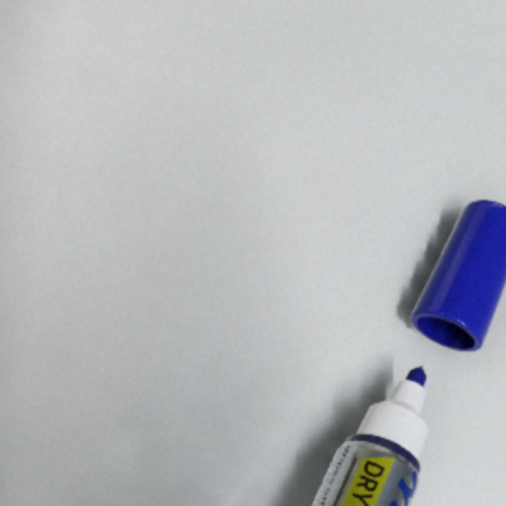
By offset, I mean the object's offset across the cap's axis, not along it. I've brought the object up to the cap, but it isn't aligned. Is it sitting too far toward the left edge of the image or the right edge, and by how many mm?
The left edge, 2 mm

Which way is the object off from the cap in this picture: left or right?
left

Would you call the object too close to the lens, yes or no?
Yes

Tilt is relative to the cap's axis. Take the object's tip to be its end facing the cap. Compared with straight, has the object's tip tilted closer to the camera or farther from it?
Farther from the camera.

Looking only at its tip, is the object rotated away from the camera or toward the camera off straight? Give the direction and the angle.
Away from the camera, 12°
